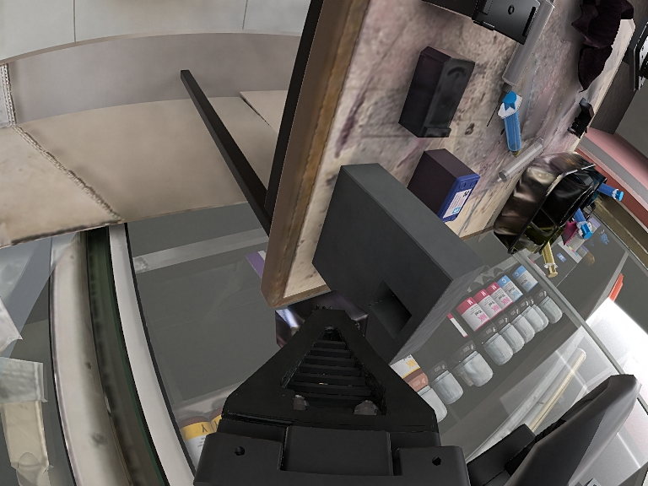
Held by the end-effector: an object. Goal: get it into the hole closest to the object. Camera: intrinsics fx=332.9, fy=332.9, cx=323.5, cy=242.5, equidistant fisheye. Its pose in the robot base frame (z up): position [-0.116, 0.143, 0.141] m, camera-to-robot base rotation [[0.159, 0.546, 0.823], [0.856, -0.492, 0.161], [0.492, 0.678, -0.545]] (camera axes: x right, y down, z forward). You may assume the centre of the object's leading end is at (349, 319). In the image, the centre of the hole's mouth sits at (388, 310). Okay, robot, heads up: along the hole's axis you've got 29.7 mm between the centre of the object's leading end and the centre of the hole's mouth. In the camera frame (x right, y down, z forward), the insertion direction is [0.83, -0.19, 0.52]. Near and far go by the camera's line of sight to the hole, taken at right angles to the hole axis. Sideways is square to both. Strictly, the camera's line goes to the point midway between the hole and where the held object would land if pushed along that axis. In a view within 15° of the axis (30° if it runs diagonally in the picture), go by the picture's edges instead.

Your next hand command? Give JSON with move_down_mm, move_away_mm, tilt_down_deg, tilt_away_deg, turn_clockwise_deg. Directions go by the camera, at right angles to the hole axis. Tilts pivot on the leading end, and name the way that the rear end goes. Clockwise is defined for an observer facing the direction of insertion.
{"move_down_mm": 3.4, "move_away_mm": 3.3, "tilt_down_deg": -1, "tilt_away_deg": 1, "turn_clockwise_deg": 21}

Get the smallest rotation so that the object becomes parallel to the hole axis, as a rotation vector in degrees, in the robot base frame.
[1, -1, 1]

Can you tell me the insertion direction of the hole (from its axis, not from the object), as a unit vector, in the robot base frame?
[0.45, 0.89, 0.00]

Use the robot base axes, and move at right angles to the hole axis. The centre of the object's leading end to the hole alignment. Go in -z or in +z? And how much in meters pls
0.0019 m +z

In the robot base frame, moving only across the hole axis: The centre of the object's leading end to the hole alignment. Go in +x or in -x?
+x

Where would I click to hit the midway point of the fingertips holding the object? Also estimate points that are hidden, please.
(327, 329)

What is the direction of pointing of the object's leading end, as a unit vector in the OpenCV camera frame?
[0.82, -0.19, 0.54]

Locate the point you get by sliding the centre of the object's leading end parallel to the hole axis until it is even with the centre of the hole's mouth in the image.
(389, 303)

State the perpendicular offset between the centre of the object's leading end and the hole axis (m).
0.0048
